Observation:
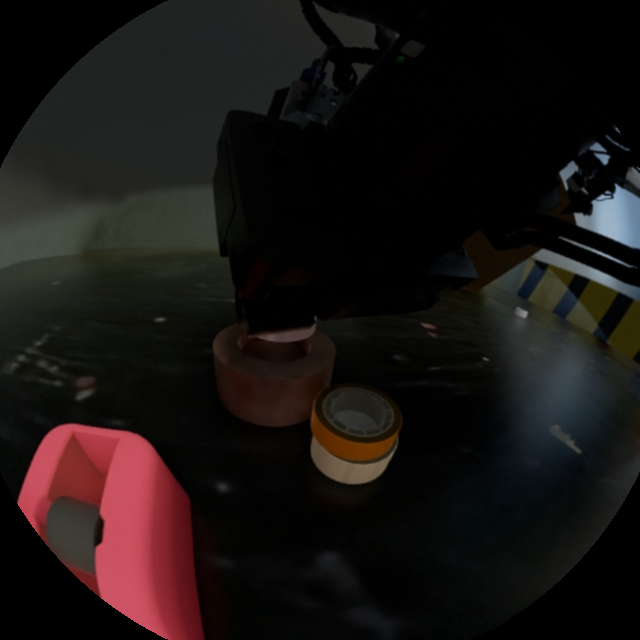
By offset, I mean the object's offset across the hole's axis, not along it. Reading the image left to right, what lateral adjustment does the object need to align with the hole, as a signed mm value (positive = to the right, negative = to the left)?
-2 mm
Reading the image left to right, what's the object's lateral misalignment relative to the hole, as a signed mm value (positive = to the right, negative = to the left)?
+2 mm
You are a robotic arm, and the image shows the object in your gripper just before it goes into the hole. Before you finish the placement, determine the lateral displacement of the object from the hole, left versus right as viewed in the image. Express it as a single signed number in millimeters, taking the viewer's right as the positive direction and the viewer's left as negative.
+2 mm
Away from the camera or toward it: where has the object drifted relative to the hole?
Away from it
